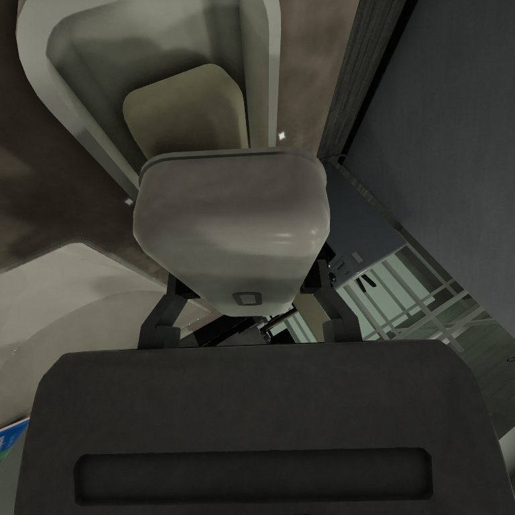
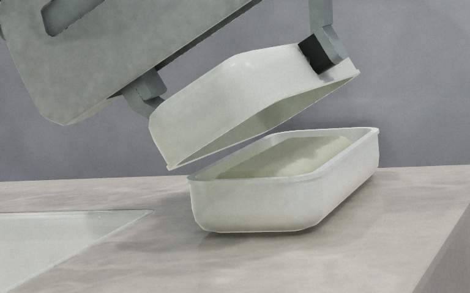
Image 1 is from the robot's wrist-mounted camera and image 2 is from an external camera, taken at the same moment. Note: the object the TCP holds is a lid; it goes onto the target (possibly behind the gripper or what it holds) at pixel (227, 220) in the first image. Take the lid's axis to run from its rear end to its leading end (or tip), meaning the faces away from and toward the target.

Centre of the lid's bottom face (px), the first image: (248, 257)
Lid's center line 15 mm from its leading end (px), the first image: (248, 279)
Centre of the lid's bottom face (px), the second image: (273, 117)
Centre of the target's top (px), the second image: (284, 151)
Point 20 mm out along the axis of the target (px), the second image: (281, 113)
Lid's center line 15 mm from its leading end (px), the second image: (258, 90)
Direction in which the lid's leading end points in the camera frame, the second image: [0.51, 0.86, -0.06]
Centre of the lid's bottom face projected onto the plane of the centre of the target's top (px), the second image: (277, 157)
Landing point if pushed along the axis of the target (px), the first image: (233, 233)
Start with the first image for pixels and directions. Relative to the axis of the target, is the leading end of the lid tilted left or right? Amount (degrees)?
Right, 27.2 degrees
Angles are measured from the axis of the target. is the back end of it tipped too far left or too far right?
left
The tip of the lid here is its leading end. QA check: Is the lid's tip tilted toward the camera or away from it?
The tip is tilted 5.6° away from the camera.
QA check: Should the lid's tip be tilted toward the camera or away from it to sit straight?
The tip should be tilted 5.6° toward the camera.
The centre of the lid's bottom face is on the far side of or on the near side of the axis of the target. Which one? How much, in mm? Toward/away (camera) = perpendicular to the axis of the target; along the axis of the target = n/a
Far side, 17.4 mm
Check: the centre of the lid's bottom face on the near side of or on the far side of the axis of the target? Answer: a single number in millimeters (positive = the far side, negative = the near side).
17.4
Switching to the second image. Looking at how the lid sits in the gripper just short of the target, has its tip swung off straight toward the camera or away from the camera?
Its tip has swung 10.8° toward the camera.
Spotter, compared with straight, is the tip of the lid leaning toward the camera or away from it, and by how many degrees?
Toward the camera, 10.8°
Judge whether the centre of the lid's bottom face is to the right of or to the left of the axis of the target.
Left
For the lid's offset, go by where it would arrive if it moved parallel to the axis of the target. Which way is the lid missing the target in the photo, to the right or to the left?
It's missing it to the left.
